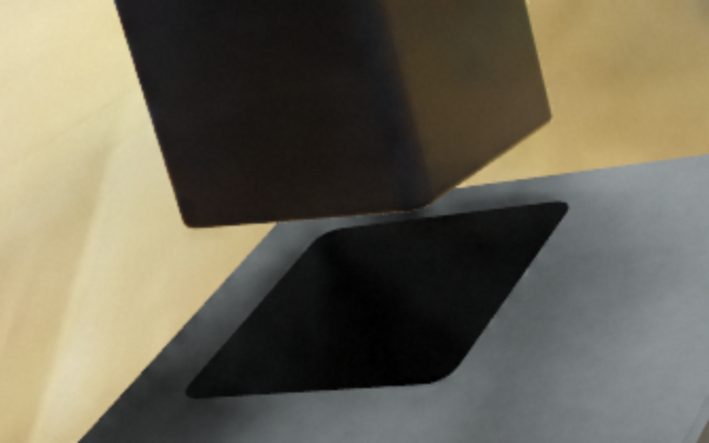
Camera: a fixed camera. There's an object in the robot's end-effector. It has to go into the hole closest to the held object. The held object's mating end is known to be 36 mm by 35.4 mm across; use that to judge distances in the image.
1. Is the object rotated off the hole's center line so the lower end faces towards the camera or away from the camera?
towards

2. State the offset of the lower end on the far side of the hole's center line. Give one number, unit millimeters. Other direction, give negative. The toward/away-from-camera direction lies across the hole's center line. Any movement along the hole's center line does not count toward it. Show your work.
Lower end at [372, 174], hole at [378, 298]
Gap along the axis ≈ 12.4 mm
Pushed straight in, it lands at [409, 259]
Its miss has a component of 22.6 px away from the camera
Scale that way ≈ 3.33 px/mm
Offset = 22.6 / 3.33 = 6.8 mm
Answer: +6.8

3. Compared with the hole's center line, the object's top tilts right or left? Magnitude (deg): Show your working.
Lower end at [372, 174]
20 mm back along its center line: [331, 12]
If it were straight, that would be at [307, 26]
The difference has a component of 27.6 px right
At about 8.5 px/mm, that's 27.6 / 8.5 = 3.2 mm
Its top leans asin(3.2 / 20) = 9° that way, so its lower end points left
Answer: right, 9°

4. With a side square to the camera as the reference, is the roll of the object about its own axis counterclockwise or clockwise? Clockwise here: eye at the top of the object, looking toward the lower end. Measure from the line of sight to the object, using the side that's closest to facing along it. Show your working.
Across its lower end, its midline runs from [257, 185] to [497, 162]
Square to the camera, that would run from [231, 209] to [513, 138]
So it's rolled about 35° clockwise
Answer: clockwise

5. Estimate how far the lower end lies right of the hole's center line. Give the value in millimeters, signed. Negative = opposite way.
+5.5
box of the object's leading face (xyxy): [175, 118, 562, 232]
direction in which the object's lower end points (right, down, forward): [0.23, 0.91, 0.36]
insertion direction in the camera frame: [0.36, 0.80, 0.49]
